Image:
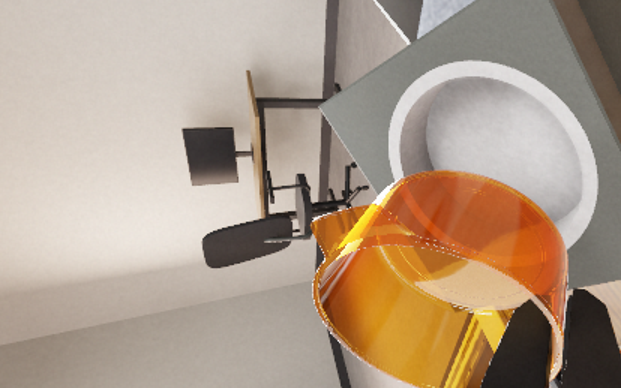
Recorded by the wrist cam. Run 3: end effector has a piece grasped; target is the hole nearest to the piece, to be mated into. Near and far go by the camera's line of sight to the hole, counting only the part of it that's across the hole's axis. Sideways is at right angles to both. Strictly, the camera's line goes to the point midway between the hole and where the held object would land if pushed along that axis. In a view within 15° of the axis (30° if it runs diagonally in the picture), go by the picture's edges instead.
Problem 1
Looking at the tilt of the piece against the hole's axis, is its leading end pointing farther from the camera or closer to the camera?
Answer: closer
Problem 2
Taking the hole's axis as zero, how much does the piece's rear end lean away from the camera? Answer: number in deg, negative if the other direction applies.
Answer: 2.2
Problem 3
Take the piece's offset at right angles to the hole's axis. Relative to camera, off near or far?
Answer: Far
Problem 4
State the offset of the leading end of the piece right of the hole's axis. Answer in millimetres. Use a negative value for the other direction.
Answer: 13.8
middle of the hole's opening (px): [484, 175]
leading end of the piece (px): [467, 248]
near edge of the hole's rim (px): [541, 102]
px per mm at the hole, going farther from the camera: 1.9
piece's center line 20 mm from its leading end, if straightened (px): [443, 280]
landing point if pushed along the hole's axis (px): [489, 220]
